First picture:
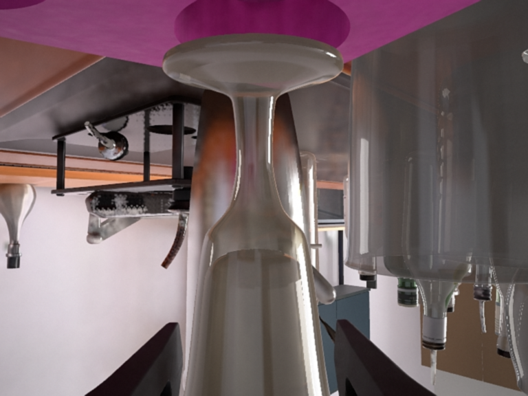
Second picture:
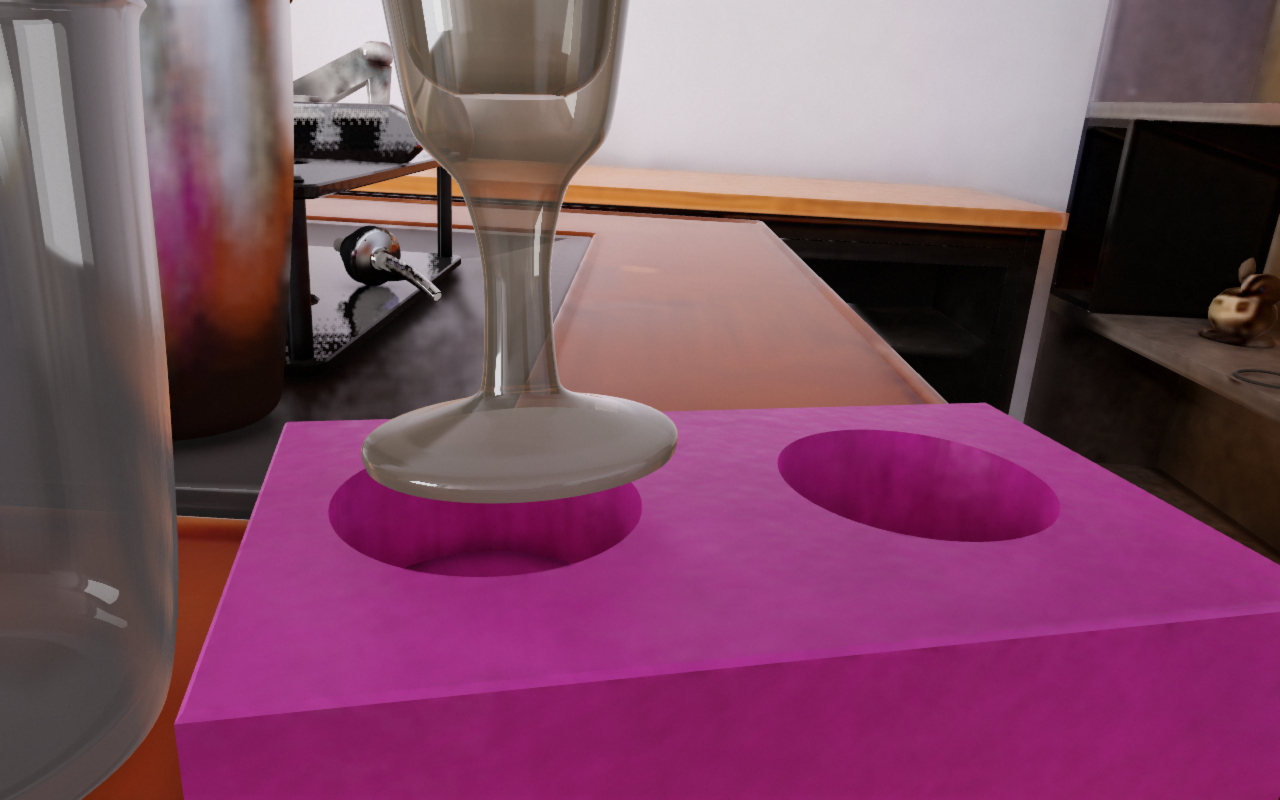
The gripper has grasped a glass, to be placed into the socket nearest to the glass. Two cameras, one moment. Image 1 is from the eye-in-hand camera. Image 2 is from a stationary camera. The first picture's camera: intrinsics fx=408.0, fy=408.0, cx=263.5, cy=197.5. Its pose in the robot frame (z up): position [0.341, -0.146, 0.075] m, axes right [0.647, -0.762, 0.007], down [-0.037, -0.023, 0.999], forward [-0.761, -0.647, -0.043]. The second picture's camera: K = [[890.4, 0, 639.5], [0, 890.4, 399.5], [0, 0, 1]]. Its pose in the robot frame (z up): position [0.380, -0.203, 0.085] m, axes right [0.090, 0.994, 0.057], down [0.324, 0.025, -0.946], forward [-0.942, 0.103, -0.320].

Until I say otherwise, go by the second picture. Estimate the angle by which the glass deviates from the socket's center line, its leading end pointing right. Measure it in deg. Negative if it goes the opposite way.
4
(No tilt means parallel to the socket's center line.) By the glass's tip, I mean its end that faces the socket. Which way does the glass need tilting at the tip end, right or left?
Left
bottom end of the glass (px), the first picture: (253, 63)
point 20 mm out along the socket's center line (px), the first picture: (262, 115)
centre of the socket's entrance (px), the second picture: (489, 498)
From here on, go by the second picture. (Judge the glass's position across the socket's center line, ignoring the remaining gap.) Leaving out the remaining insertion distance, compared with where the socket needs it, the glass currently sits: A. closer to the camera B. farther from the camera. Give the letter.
A
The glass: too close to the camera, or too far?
Too close
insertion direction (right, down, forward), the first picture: [-0.01, -1.00, 0.04]
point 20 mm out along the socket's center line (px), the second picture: (490, 361)
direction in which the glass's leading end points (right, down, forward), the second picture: [0.02, 0.97, 0.26]
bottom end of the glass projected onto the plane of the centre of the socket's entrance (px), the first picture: (253, 26)
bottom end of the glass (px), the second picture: (523, 447)
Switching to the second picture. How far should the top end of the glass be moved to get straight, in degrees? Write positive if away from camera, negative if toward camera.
-4°
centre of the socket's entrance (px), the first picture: (262, 35)
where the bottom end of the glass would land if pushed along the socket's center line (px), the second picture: (522, 506)
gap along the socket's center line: 9 mm
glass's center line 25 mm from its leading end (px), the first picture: (254, 169)
